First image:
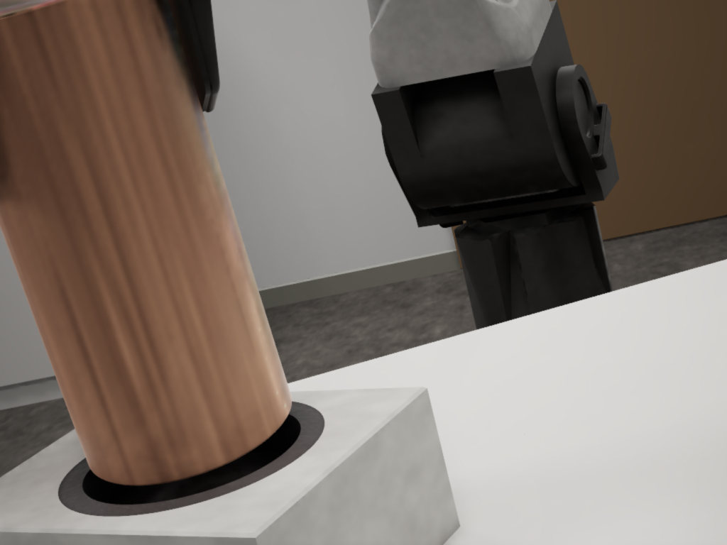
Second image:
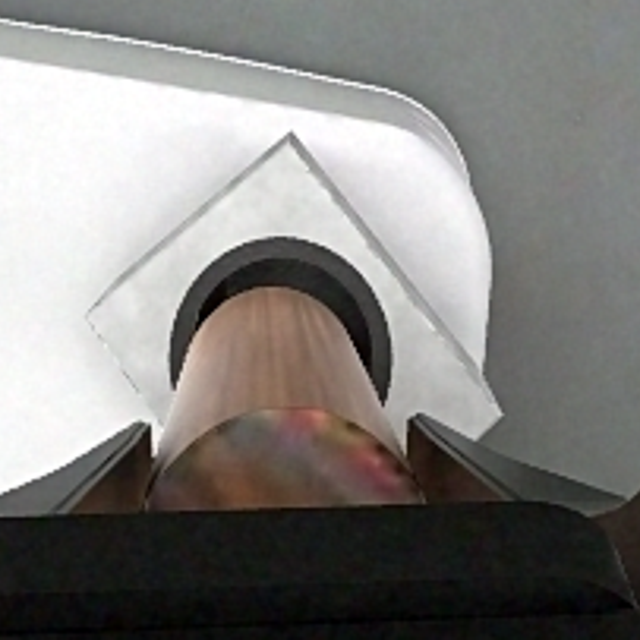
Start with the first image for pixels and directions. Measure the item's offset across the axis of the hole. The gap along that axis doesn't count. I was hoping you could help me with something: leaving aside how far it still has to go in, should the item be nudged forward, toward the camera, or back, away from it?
forward
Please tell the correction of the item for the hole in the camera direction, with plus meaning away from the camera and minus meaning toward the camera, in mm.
-5.7 mm
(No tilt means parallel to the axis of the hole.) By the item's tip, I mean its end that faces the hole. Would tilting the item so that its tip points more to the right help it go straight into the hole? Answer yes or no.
no
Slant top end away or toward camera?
away
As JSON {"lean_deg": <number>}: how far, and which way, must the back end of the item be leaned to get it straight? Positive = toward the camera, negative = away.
{"lean_deg": -7}
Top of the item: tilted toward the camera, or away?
Toward
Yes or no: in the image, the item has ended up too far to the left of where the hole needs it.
No
